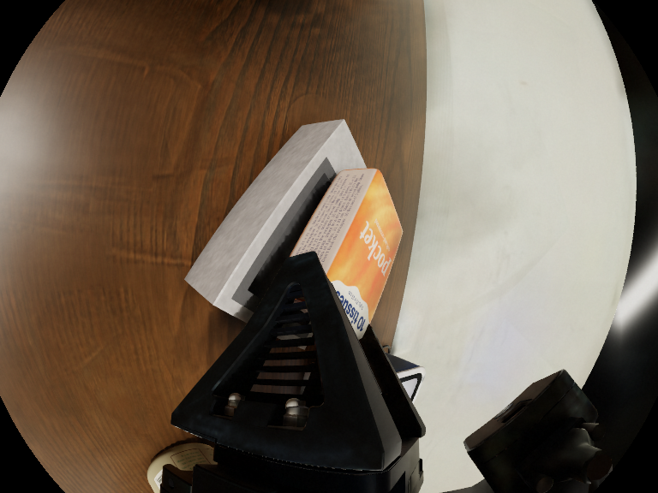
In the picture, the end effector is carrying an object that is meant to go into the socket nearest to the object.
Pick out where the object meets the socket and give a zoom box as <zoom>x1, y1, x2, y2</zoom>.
<zoom>170, 130, 440, 400</zoom>
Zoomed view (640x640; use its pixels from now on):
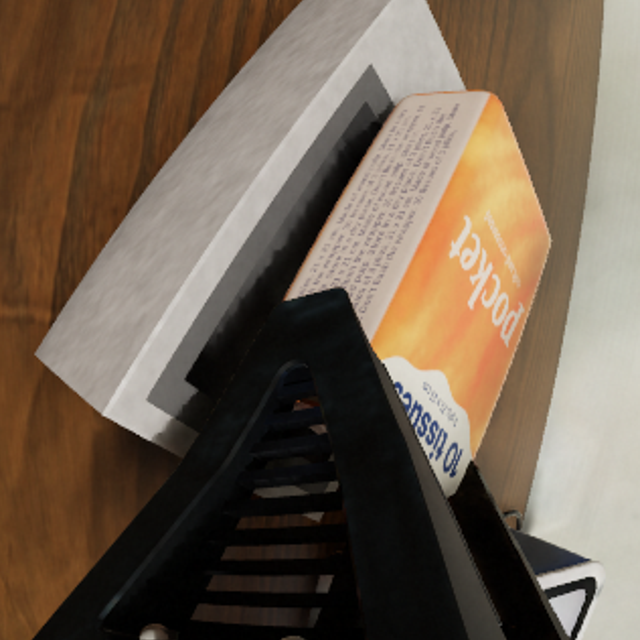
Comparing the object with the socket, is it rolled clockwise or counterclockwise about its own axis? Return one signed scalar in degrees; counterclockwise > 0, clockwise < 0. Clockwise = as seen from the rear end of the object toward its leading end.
-0.2
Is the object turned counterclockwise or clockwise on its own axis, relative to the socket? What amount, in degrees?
clockwise, 0.2 degrees
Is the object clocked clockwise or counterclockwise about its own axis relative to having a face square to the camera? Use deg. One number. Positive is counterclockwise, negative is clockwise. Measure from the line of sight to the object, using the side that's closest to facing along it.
-27.0
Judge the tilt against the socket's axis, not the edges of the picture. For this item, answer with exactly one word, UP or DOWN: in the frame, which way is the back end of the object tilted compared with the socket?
UP
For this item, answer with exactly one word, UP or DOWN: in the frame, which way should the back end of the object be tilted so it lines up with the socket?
DOWN
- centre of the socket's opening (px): [342, 295]
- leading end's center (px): [376, 288]
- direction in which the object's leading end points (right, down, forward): [-0.81, -0.13, 0.58]
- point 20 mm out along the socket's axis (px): [410, 315]
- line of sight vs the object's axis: 54.8 degrees
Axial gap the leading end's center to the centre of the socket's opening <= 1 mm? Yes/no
no
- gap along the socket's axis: 9.6 mm
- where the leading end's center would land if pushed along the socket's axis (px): [345, 280]
